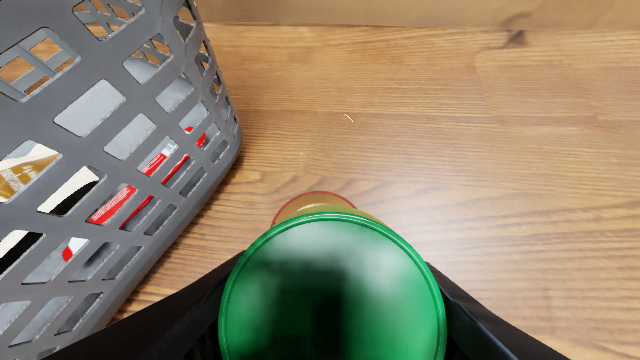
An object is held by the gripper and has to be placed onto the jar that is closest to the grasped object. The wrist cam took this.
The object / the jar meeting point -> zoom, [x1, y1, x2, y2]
[210, 100, 470, 360]
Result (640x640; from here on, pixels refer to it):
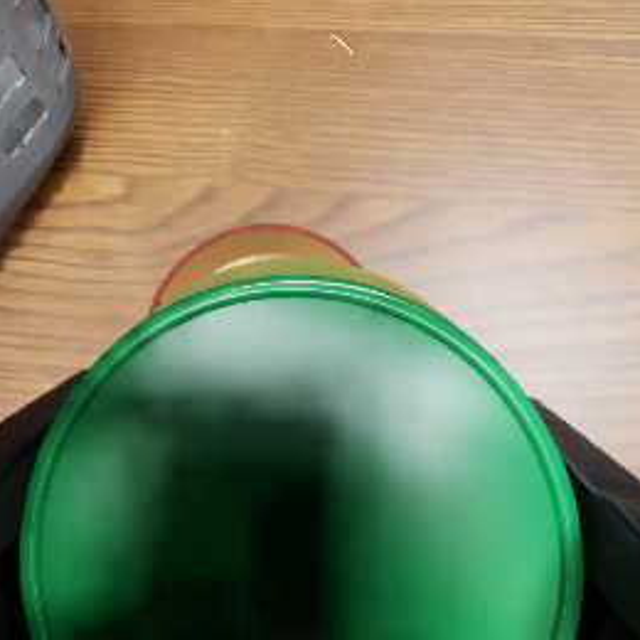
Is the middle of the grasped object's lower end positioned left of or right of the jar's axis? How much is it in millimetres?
Right, 7.3 mm
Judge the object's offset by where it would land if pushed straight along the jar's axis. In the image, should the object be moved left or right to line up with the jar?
Left
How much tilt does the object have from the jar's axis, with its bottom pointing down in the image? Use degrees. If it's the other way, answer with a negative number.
-23
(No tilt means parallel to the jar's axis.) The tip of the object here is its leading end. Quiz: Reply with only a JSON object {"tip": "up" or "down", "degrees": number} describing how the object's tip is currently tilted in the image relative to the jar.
{"tip": "up", "degrees": 23}
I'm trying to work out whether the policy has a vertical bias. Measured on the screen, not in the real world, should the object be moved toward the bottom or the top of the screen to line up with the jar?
Top
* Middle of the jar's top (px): (265,339)
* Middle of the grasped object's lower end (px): (295,477)
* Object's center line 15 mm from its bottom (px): (295,533)
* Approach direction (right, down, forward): [0.06, 0.42, 0.91]
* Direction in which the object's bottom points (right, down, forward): [0.04, 0.03, 1.00]
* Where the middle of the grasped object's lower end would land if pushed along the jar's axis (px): (298,470)
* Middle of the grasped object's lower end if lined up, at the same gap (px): (250,300)
